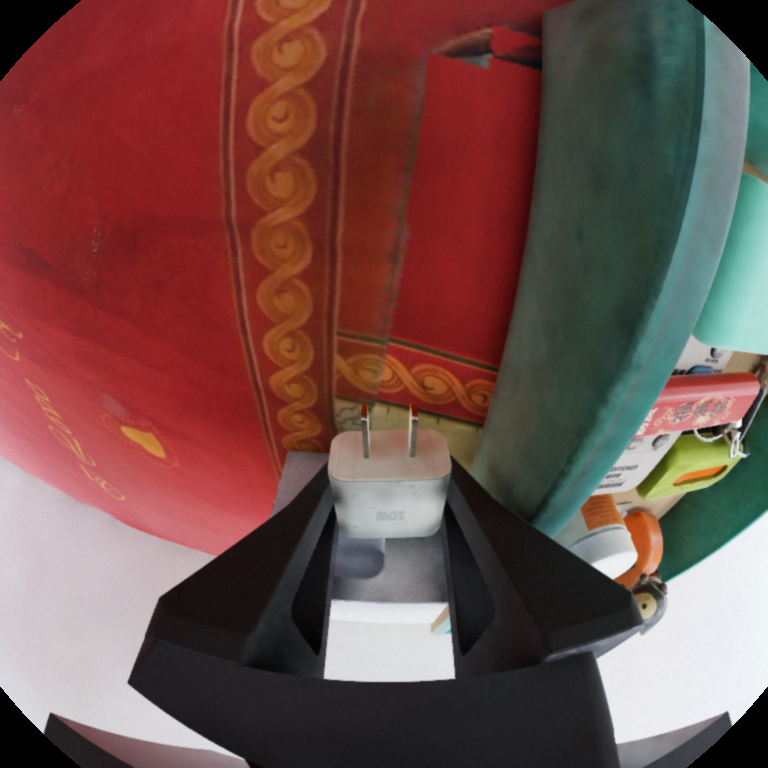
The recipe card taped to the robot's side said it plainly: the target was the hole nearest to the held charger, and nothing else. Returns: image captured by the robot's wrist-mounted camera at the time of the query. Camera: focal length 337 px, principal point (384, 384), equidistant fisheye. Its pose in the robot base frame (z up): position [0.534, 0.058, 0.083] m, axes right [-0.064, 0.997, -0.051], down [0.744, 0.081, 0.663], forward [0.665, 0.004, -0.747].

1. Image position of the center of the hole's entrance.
(333, 547)
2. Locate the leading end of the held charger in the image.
(389, 514)
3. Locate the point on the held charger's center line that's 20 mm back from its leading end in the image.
(389, 477)
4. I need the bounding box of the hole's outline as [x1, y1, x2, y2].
[283, 518, 384, 578]
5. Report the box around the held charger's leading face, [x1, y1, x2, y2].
[338, 490, 439, 539]
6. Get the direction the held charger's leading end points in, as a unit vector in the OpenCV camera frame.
[0.01, 0.84, 0.54]
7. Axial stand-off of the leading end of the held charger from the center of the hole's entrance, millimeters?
5.4 mm
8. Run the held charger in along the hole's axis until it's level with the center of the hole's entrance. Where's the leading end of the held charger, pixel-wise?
(389, 520)
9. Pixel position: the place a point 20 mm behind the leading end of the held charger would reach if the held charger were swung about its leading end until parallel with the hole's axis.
(388, 485)
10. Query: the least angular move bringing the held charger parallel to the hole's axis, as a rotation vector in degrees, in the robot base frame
[-1, 9, 0]
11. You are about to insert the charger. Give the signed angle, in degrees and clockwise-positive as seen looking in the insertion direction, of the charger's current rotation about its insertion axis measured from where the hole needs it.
-3°
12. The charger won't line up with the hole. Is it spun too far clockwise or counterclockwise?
It's spun 3° too far counterclockwise.
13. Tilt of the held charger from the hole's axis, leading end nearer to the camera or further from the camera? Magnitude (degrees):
nearer, 9 deg
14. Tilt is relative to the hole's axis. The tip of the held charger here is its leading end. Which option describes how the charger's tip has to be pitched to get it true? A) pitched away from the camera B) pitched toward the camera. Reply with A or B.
A
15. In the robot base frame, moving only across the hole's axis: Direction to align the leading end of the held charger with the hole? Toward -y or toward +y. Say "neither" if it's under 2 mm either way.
-y
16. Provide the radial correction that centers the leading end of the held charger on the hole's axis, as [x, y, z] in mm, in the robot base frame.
[1.6, -18.8, 11.9]
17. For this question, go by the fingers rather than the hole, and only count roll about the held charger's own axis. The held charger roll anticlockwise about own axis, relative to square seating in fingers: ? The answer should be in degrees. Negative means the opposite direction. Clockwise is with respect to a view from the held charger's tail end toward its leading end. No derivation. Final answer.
1
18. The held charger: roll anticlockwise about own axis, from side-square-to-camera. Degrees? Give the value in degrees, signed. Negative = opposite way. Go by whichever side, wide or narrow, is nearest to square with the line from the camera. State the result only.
2
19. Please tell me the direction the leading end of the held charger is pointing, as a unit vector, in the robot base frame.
[0.98, 0.08, 0.15]
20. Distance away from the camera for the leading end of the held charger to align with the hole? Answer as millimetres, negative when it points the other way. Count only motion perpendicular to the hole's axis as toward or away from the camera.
-6.6
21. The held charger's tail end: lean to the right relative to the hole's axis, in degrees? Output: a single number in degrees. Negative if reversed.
2
